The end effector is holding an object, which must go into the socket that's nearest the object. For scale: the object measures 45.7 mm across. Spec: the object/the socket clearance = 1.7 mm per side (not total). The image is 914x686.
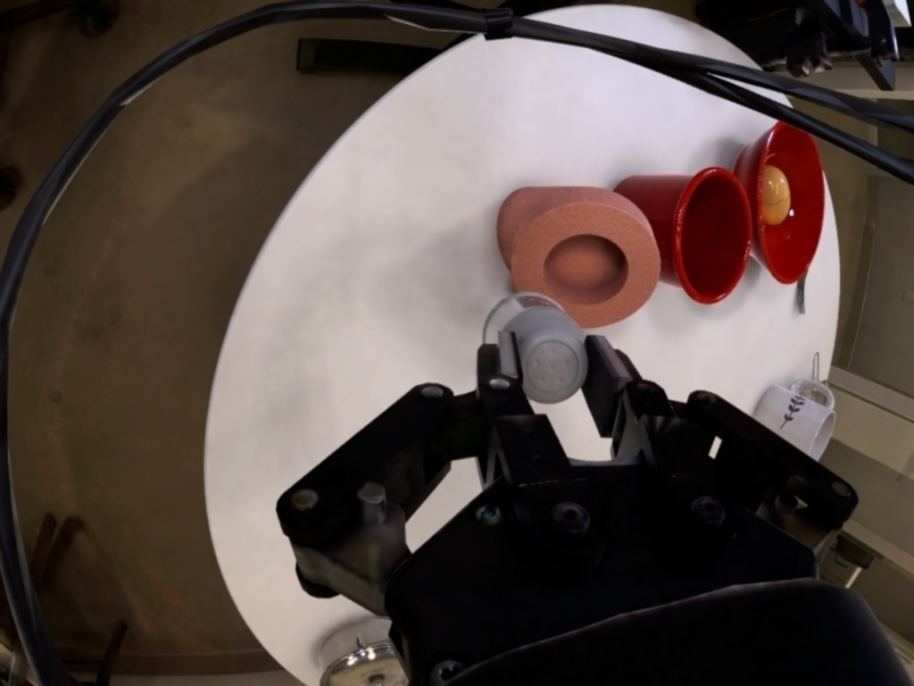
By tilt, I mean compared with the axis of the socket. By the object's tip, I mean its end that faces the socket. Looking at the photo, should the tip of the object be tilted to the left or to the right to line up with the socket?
To the right.
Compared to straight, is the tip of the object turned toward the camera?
No
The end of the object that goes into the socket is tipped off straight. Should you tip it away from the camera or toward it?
toward
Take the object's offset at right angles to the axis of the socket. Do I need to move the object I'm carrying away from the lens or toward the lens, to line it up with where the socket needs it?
I need to move it toward the lens.
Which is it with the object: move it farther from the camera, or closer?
Move it closer to the camera, 8.6 mm.
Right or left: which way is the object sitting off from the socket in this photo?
left
